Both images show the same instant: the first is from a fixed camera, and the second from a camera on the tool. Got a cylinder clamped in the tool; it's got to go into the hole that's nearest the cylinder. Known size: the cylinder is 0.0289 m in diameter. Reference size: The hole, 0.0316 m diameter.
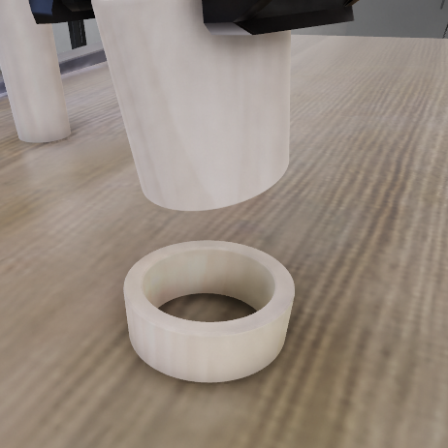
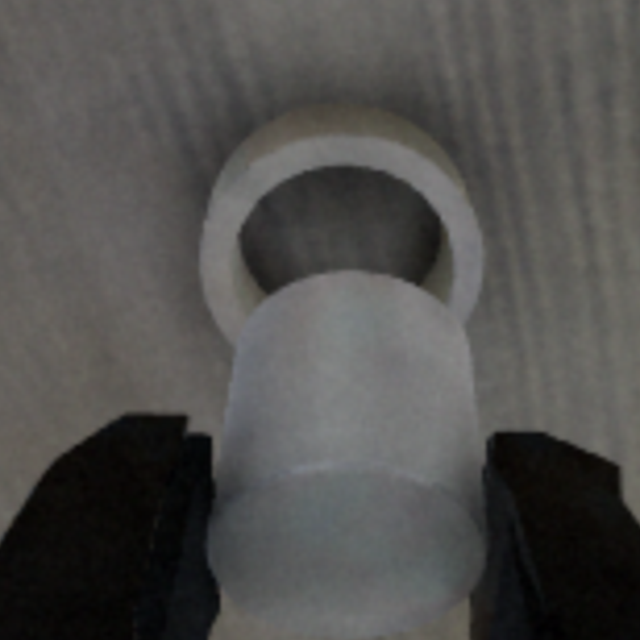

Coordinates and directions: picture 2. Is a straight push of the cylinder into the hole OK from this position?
Not yet. Swing the cylinder's rear end 4° right and 11° closer to the camera, pivoting on its leading end. Then slide it straight in.
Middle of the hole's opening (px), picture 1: (208, 279)
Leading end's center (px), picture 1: (212, 170)
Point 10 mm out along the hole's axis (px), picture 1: (209, 241)
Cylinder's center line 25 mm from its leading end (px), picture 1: (192, 7)
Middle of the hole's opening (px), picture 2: (343, 272)
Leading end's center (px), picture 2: (353, 364)
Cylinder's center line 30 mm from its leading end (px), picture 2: (348, 560)
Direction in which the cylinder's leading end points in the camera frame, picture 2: [-0.02, -0.67, 0.74]
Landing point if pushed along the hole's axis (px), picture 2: (346, 275)
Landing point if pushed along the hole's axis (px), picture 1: (208, 281)

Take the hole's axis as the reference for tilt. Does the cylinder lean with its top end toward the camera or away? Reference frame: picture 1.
toward
